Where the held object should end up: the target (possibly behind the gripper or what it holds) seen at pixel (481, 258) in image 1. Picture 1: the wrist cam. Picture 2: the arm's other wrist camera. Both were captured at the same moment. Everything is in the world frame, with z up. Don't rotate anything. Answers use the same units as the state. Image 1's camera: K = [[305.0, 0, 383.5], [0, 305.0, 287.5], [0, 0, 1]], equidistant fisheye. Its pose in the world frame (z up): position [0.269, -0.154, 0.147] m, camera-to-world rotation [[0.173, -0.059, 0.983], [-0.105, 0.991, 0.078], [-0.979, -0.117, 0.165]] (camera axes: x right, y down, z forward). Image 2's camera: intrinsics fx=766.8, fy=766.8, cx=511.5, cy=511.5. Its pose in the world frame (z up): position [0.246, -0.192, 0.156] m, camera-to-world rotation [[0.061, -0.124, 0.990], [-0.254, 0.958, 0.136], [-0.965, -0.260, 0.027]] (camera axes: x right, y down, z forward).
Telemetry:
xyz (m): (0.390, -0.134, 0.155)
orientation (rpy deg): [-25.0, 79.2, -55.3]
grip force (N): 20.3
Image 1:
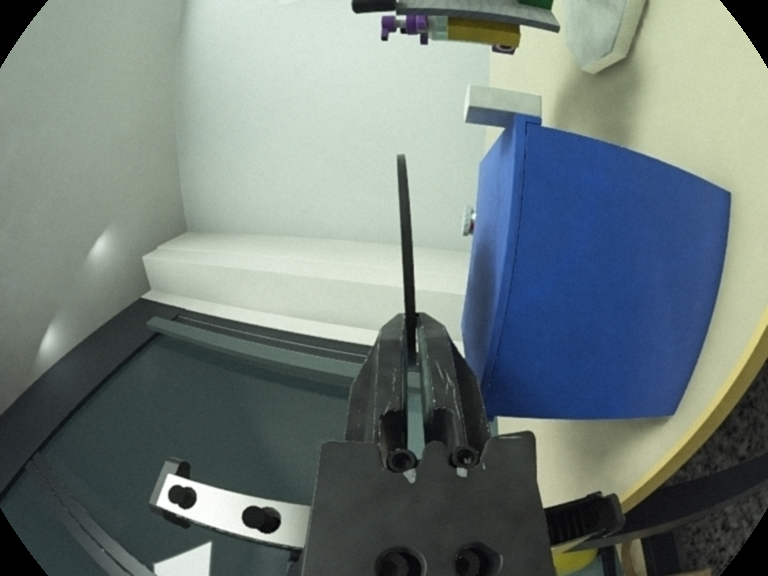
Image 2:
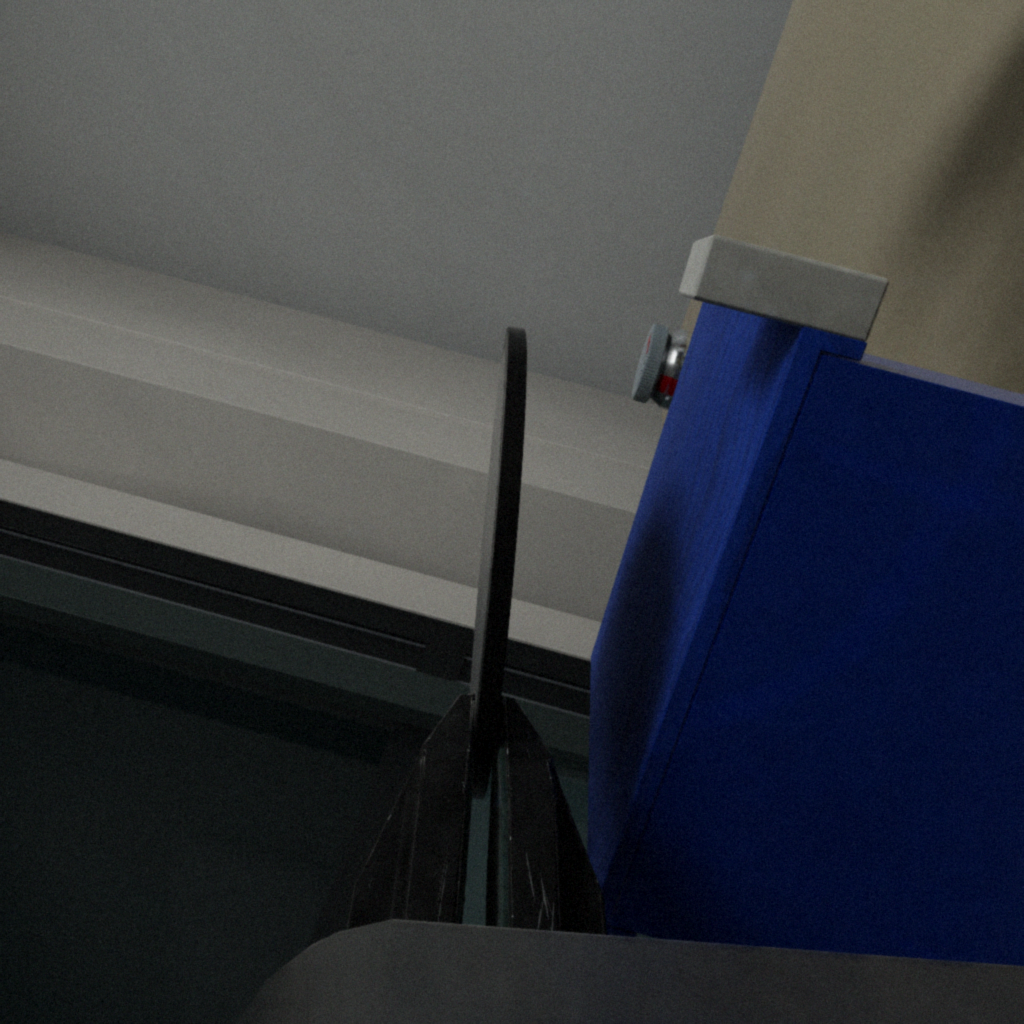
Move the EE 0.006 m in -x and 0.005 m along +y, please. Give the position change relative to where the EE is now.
(-0.006, 0.005, 0.000)
